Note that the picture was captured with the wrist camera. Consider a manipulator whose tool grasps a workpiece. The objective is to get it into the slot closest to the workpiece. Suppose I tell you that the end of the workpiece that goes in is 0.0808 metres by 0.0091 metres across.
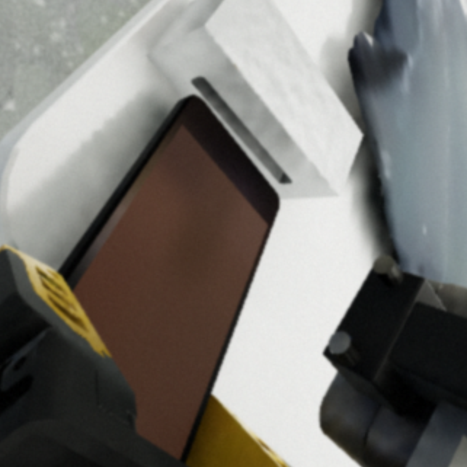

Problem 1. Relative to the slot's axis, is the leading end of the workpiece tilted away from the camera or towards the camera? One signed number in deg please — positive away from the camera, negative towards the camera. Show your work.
If it were straight, the workpiece would be seen about 58° from end-on
It's seen about 49° from end-on
Its back end leans 58 - 49 = 9° towards the camera, so its leading end points away from the camera
So: 9
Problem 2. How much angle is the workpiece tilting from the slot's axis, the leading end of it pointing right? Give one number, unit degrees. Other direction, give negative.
-2
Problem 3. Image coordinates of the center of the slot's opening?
(245, 135)
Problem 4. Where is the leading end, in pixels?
(237, 149)
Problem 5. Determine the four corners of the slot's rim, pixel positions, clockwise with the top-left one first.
(189, 80), (202, 75), (294, 183), (280, 184)
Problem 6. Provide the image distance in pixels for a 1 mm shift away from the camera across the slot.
1.1
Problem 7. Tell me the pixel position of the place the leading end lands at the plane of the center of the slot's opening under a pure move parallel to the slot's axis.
(245, 135)
